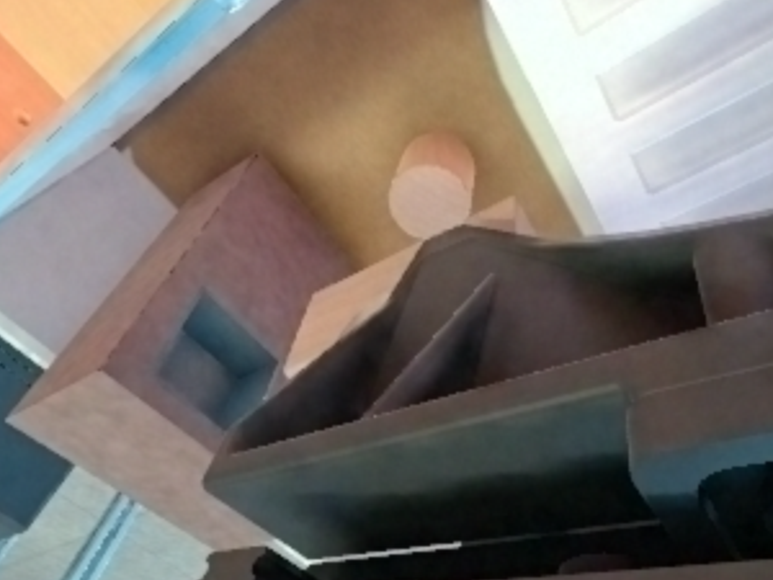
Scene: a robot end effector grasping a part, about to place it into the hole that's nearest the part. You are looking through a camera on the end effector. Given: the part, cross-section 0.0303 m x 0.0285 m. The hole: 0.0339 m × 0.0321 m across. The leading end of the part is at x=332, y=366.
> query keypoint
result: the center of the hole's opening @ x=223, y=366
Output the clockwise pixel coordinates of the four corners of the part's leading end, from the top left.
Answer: x=312, y=294, x=372, y=361, x=354, y=441, x=281, y=372
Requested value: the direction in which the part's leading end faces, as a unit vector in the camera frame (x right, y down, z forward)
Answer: [-0.85, 0.35, 0.38]
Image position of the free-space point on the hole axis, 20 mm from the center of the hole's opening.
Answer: x=275, y=342
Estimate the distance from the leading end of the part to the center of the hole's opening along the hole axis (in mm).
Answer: 32
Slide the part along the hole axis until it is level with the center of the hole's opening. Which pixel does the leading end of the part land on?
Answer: x=246, y=402
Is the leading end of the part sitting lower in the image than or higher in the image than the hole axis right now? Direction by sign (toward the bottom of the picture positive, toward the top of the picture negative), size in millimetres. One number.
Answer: 12
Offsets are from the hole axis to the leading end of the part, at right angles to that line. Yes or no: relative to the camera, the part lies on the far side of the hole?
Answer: Yes
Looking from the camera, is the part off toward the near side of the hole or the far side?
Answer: Far side
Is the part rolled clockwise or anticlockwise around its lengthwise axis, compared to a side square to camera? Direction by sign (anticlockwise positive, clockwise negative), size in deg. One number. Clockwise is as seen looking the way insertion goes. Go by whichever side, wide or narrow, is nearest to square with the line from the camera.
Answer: 34
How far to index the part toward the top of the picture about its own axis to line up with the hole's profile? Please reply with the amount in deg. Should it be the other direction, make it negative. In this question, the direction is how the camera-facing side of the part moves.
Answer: 0
